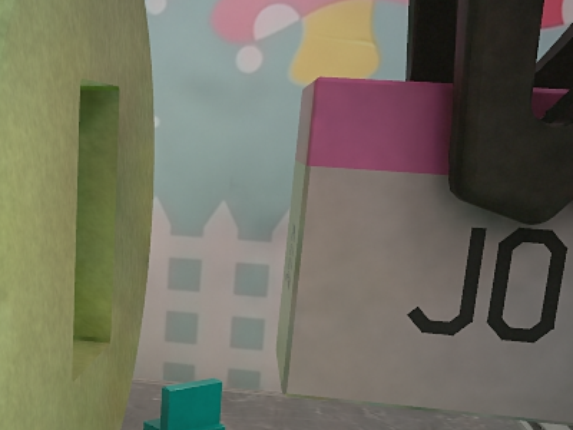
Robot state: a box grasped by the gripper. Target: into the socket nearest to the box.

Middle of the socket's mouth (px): (97, 226)
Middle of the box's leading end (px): (292, 232)
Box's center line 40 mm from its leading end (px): (525, 250)
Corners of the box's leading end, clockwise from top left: (302, 85), (315, 75), (281, 397), (275, 352)
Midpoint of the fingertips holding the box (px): (463, 189)
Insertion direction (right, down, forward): [-0.97, -0.08, 0.21]
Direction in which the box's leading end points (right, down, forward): [-0.99, -0.09, 0.13]
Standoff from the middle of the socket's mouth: 37.1 mm
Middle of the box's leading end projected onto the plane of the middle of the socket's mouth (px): (93, 219)
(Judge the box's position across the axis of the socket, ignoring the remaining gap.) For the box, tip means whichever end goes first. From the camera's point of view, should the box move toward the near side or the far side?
Toward the far side.
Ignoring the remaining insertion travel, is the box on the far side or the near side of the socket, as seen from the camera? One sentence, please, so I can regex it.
It is on the near side.
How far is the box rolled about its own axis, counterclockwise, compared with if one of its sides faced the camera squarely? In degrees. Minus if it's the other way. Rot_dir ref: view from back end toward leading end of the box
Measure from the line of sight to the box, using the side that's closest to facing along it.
6
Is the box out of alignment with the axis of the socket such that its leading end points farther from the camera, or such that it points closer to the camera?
Closer
